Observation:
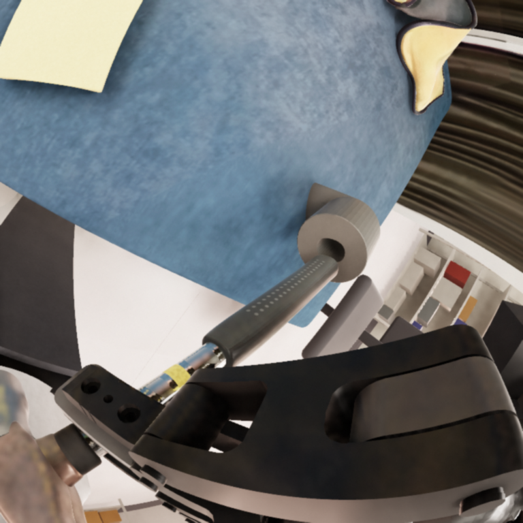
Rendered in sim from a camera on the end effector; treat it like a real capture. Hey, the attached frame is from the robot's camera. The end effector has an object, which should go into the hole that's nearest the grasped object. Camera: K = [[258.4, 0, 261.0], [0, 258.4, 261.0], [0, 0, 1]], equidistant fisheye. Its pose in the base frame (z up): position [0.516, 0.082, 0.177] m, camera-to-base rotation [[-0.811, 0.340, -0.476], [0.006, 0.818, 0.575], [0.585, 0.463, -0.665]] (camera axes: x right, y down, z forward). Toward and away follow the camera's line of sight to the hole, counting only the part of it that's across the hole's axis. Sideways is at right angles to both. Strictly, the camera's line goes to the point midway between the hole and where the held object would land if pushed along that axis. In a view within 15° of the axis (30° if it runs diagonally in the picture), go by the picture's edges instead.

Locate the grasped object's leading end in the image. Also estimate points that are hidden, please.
x=325, y=265
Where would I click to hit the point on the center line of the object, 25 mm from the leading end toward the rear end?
x=313, y=275
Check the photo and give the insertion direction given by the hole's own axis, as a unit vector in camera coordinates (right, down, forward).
[0.57, -0.47, 0.67]
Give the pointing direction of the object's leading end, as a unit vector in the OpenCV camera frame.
[0.56, -0.28, 0.78]
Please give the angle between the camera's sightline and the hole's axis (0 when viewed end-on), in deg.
35.3
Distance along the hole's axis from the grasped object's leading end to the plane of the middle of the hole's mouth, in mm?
11.3 mm
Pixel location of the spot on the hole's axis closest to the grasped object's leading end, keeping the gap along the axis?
x=325, y=256
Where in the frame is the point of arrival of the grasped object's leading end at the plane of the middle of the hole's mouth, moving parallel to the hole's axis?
x=330, y=259
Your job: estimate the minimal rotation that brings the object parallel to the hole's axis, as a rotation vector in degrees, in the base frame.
[-4, 0, 12]
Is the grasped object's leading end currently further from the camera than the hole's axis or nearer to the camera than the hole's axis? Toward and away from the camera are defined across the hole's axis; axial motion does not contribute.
further
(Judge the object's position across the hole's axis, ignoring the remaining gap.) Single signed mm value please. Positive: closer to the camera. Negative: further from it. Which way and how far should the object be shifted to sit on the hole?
6.7
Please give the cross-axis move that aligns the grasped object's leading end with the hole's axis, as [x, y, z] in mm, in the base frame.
[0.6, -8.2, -1.6]
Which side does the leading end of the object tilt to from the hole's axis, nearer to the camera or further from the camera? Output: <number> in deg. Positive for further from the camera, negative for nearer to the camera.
+11.7
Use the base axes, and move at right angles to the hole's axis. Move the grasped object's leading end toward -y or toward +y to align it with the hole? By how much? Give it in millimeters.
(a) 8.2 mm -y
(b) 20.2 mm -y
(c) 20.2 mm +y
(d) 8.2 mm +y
a
